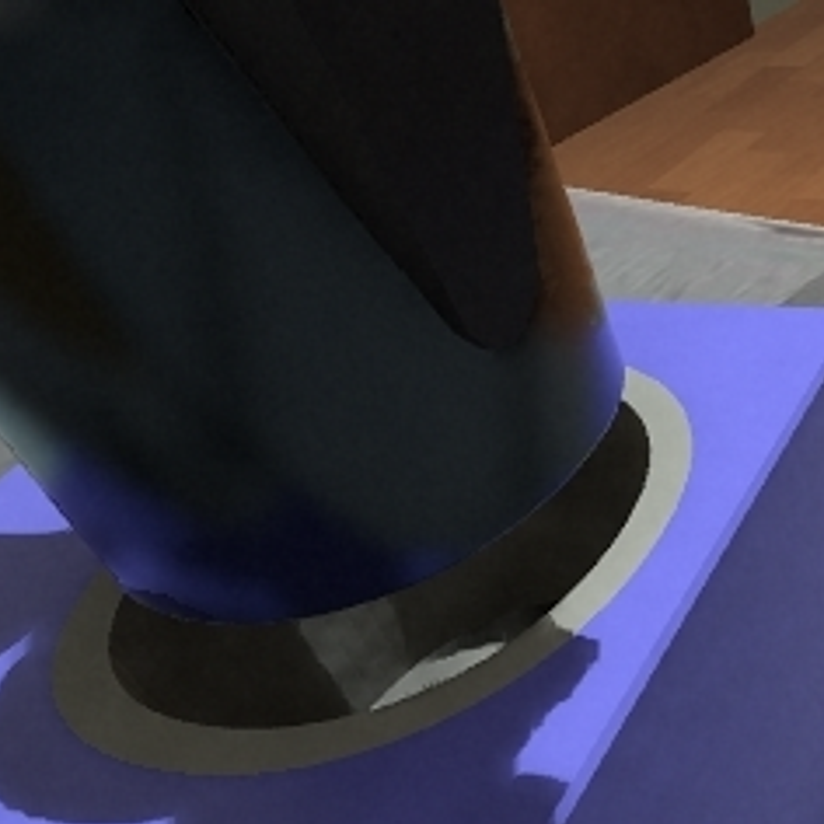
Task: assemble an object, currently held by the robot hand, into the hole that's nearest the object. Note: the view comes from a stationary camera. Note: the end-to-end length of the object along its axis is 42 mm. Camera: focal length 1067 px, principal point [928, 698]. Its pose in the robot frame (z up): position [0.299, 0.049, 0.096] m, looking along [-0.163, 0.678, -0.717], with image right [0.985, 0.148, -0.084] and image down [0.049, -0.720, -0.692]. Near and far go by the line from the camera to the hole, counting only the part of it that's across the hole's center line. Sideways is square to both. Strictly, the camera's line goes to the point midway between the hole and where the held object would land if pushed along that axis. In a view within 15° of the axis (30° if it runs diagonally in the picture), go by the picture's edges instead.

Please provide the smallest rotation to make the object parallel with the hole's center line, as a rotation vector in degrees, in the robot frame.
[0, 1, 0]

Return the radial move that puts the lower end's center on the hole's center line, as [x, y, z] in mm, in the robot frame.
[-1.5, -1.0, 0.0]

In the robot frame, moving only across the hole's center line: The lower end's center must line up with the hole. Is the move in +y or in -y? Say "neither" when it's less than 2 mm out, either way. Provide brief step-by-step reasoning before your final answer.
Move right ≈ -1.8 mm, along [0.75, 0.66, 0.00]
Move away from the camera ≈ 0.2 mm, along [-0.66, 0.75, 0.00]
y: -1.8 × 0.66 + 0.2 × 0.75 = -1.0 mm
So: neither

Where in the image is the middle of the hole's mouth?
[399, 520]

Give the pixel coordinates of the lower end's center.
[388, 443]

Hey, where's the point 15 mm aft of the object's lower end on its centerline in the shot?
[270, 223]

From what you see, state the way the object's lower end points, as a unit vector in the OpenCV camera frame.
[0.10, 0.69, 0.72]

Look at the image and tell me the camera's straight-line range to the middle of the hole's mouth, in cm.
8.7 cm

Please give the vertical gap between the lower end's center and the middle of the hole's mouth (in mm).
5.8

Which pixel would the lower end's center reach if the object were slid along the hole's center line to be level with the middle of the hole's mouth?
[424, 511]

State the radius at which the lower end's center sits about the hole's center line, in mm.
1.8
